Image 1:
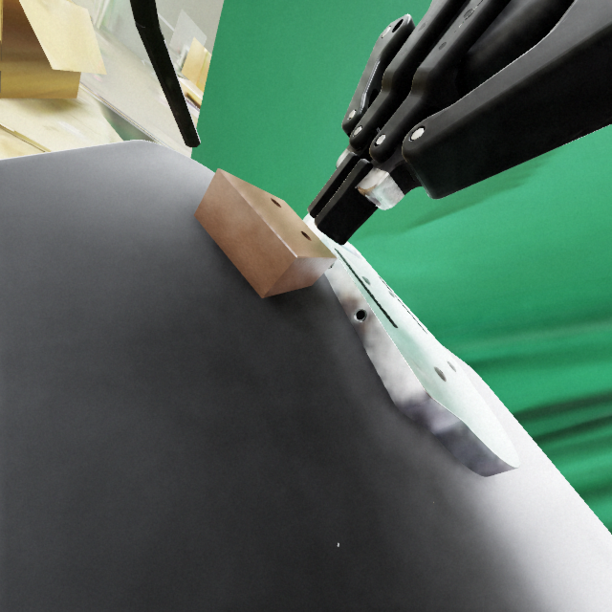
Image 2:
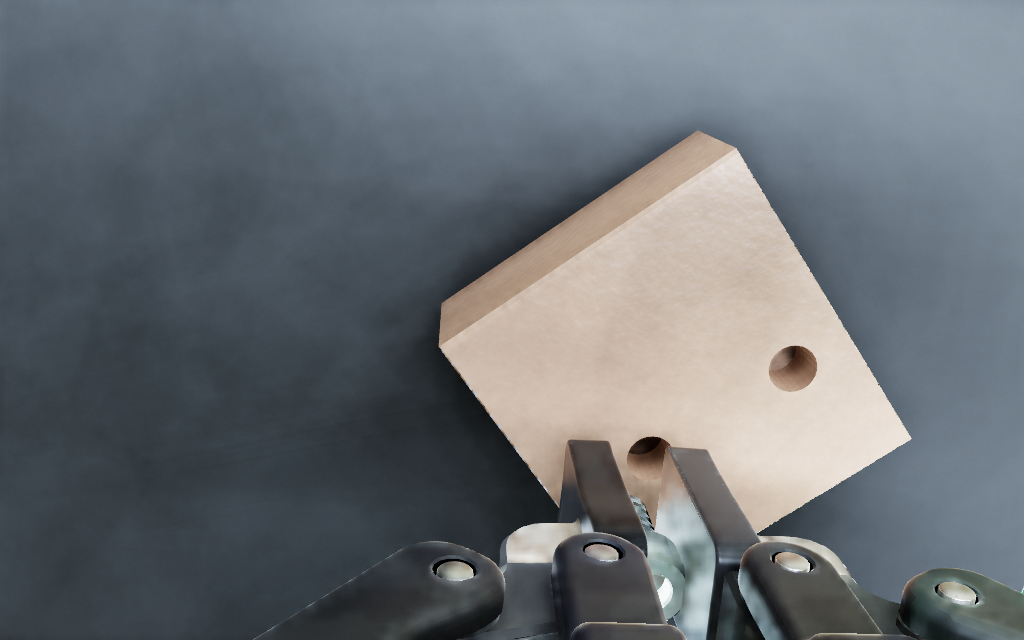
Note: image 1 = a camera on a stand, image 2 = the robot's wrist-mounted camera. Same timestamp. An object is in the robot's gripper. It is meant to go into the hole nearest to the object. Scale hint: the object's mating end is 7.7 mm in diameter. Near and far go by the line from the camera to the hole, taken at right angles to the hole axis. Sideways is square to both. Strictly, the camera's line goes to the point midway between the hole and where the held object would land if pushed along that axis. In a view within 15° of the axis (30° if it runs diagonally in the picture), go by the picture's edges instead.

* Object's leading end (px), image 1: (326, 234)
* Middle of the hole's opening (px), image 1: (306, 235)
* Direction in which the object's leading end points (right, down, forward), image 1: [-0.64, 0.63, 0.44]
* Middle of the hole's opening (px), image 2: (650, 458)
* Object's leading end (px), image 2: (624, 514)
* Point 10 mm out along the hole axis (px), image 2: (661, 483)
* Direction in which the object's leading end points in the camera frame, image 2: [-0.05, -0.28, 0.96]
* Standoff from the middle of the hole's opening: 9.3 mm
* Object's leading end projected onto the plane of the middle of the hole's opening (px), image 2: (616, 490)
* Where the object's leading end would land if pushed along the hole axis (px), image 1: (316, 245)
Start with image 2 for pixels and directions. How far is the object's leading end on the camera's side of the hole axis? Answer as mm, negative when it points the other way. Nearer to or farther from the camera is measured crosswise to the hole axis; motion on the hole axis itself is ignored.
-3.7
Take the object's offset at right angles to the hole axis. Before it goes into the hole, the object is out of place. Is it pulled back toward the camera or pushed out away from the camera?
Pushed out
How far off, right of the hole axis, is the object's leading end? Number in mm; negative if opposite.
-7.8
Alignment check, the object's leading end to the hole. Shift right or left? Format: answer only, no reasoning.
Right
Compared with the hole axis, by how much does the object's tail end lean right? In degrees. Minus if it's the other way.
0
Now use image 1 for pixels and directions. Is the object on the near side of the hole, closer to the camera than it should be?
Yes
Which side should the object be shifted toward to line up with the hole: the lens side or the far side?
the far side
